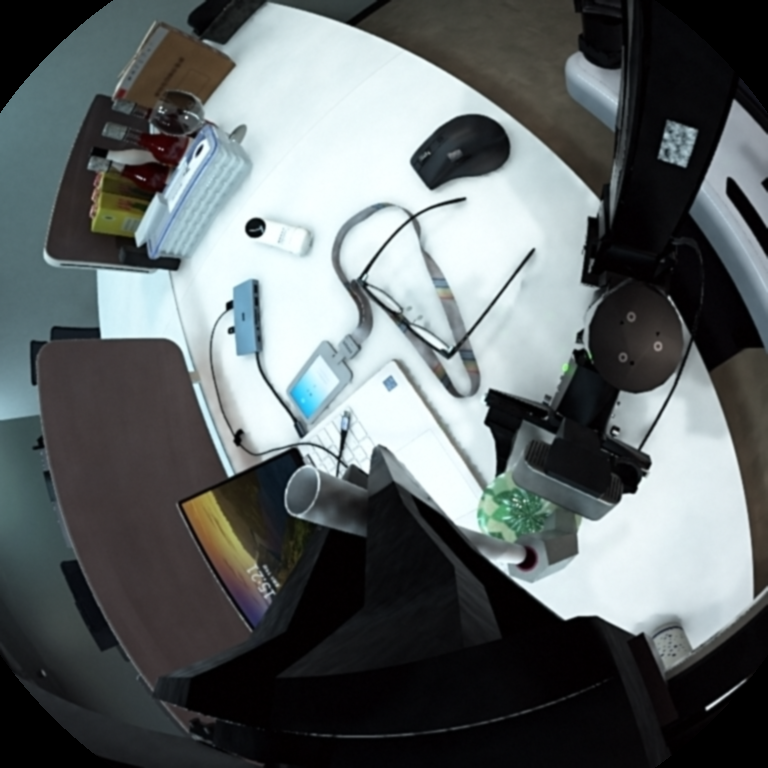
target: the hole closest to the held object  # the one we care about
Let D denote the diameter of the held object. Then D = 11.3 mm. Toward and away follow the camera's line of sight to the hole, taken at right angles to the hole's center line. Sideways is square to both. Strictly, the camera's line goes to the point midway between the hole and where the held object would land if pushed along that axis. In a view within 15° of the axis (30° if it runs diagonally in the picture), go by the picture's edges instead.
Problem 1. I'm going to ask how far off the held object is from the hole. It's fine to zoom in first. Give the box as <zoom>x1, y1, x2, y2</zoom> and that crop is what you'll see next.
<zoom>470, 490, 570, 590</zoom>
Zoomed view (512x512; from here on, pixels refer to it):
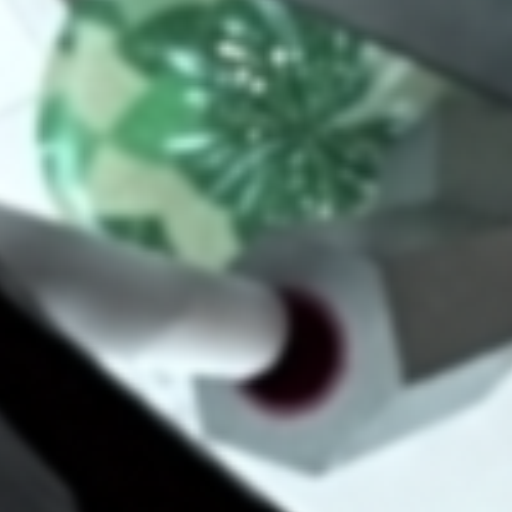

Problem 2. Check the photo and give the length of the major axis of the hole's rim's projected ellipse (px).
108

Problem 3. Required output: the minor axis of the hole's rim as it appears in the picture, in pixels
98

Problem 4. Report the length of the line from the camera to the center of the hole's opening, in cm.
20.3 cm

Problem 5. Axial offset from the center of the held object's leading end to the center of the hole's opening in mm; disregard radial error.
4 mm

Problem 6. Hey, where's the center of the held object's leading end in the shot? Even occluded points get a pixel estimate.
(240, 329)

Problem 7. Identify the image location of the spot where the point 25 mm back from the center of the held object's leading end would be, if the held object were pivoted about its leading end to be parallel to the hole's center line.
(127, 353)

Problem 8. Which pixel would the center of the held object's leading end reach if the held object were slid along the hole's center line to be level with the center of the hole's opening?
(256, 325)

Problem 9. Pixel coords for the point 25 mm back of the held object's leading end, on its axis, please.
(174, 315)

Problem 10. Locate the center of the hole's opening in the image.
(287, 352)

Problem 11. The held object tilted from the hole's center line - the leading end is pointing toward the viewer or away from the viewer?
away

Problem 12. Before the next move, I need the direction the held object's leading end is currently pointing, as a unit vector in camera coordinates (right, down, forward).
[0.61, 0.50, 0.62]

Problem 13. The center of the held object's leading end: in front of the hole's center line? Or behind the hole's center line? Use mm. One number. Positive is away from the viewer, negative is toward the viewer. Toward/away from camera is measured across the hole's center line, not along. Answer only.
3

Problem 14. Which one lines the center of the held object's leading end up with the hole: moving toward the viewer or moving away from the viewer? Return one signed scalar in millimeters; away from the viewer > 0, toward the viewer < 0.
-3

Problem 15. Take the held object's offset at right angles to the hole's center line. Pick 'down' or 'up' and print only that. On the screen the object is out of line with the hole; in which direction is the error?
up

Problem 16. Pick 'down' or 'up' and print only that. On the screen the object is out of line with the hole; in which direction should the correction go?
down
